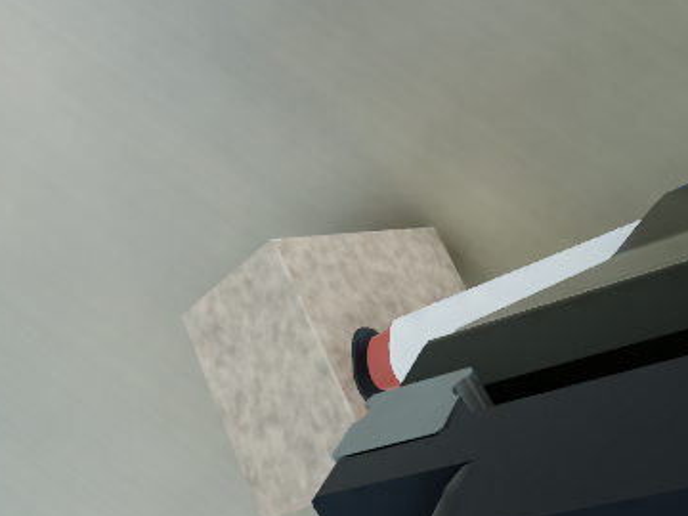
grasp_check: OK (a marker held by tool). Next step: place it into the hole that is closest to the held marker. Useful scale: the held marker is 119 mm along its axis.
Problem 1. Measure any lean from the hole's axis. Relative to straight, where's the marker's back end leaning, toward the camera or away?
It's leaning away from the camera.
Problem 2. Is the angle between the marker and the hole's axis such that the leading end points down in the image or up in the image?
Up
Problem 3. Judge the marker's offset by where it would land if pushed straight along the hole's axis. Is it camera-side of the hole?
Yes.
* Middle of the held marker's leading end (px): [380, 365]
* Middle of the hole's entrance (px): [382, 371]
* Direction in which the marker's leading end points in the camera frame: [-0.83, 0.42, 0.38]
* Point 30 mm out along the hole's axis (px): [496, 290]
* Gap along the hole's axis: 5.1 mm
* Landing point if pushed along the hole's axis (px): [362, 378]
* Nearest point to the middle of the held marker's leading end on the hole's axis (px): [400, 358]
